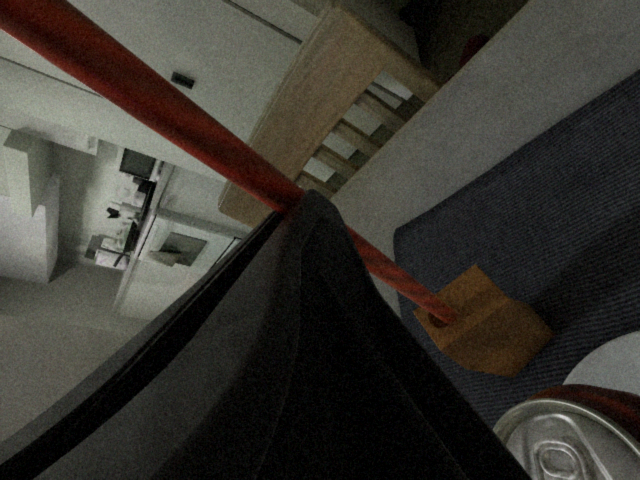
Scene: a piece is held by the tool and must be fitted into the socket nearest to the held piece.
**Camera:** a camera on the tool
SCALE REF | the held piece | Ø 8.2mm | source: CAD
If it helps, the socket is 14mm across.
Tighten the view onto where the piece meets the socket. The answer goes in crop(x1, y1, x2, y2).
crop(410, 270, 510, 370)
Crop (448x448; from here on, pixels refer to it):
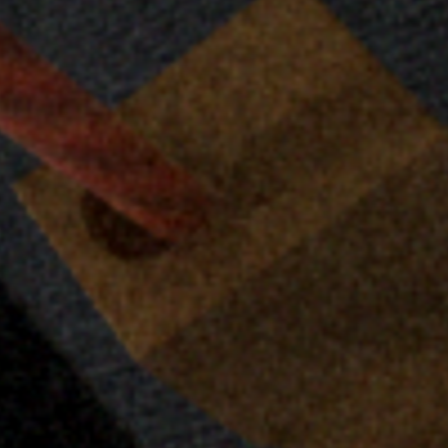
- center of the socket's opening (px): (136, 205)
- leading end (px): (176, 207)
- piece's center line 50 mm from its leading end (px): (43, 110)
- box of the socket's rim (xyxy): [82, 151, 193, 261]
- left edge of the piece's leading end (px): (142, 213)
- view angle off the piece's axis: 17.7°
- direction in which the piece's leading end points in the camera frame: [0.53, 0.35, 0.78]
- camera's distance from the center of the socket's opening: 23.0 cm
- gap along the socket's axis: 2.8 mm
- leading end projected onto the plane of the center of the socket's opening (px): (183, 213)
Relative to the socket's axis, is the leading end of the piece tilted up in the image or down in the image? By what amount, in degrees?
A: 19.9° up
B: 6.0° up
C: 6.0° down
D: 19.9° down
B
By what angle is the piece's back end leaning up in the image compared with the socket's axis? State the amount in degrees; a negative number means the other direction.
-6.0
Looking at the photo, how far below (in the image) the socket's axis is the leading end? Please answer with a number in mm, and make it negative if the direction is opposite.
2.1
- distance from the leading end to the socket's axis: 5.9 mm
